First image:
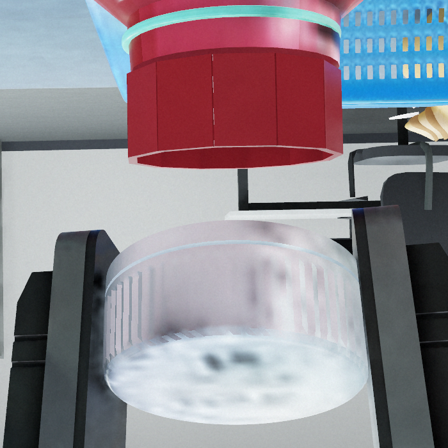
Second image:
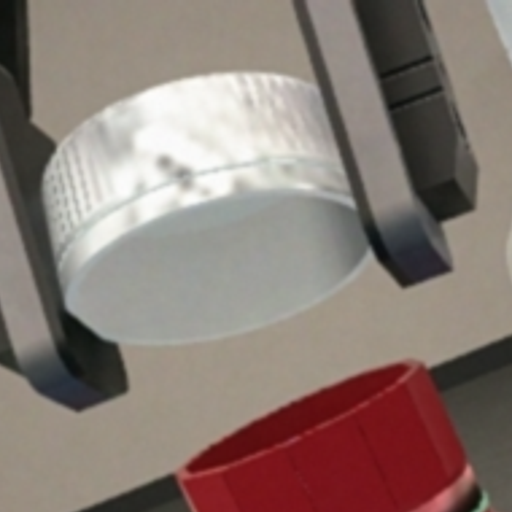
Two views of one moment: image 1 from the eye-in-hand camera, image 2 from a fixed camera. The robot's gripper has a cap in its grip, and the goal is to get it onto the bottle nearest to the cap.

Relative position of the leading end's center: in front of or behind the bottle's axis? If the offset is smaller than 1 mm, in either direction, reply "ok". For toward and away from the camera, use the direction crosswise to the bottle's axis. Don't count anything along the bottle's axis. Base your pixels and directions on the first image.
ok

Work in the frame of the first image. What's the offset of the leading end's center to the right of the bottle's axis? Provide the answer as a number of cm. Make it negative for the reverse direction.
-0.1

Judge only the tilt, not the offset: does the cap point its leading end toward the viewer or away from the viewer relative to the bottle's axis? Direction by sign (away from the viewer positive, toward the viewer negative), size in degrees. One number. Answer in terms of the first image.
+29.4

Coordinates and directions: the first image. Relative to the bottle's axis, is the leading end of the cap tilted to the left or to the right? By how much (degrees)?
Left, 0.3 degrees

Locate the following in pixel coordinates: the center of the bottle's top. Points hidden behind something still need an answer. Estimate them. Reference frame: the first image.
(232, 159)

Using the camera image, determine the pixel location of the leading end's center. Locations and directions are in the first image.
(232, 285)

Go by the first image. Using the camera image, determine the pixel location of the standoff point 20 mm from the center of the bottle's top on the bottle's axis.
(235, 284)

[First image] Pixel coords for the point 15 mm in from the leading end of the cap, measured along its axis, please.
(234, 375)

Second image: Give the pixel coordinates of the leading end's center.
(225, 271)

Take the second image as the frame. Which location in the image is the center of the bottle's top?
(297, 417)

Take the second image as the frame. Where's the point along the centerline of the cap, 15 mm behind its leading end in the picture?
(196, 165)

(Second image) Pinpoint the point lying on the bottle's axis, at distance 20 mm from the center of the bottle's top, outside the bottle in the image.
(229, 271)

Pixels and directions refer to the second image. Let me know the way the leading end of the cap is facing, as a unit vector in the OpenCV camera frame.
[0.26, 0.92, -0.30]

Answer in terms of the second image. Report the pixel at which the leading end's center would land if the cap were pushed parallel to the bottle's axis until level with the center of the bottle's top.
(294, 418)

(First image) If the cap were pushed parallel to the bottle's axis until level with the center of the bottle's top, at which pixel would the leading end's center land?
(229, 158)
